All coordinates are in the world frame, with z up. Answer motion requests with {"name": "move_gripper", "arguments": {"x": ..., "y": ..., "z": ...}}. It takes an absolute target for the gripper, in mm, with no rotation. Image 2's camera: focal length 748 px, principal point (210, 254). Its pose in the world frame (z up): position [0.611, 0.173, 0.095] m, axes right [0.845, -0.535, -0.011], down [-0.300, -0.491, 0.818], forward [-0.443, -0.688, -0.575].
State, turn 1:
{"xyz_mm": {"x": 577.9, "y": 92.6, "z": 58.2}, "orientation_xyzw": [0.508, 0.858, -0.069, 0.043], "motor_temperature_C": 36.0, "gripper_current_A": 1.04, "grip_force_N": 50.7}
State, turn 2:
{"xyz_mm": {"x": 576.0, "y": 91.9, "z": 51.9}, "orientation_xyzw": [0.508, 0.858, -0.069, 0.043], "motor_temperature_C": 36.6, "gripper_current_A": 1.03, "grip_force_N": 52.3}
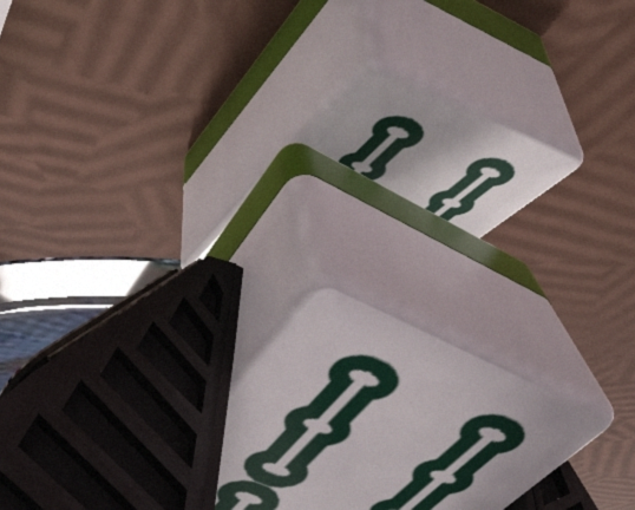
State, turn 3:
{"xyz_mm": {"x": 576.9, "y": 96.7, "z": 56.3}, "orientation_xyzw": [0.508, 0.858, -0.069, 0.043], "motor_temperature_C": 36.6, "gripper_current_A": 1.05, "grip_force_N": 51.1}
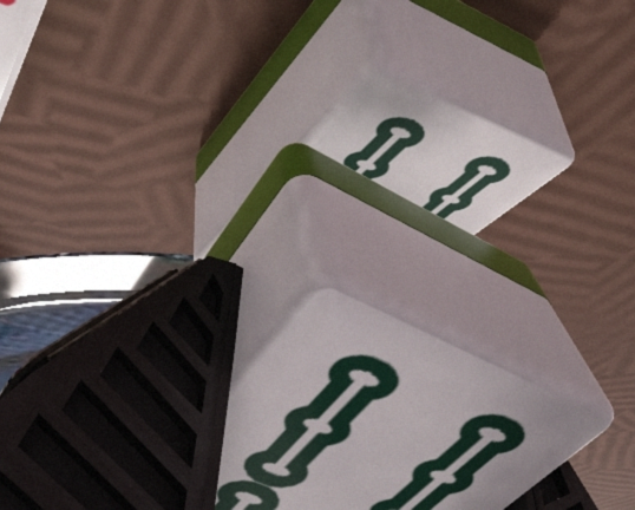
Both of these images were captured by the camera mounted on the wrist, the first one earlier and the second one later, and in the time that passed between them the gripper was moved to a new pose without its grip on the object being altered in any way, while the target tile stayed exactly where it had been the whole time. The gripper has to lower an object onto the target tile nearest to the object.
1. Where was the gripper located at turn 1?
{"x": 577.9, "y": 92.6, "z": 58.2}
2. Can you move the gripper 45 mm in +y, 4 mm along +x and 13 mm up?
{"name": "move_gripper", "arguments": {"x": 580.9, "y": 141.7, "z": 69.3}}
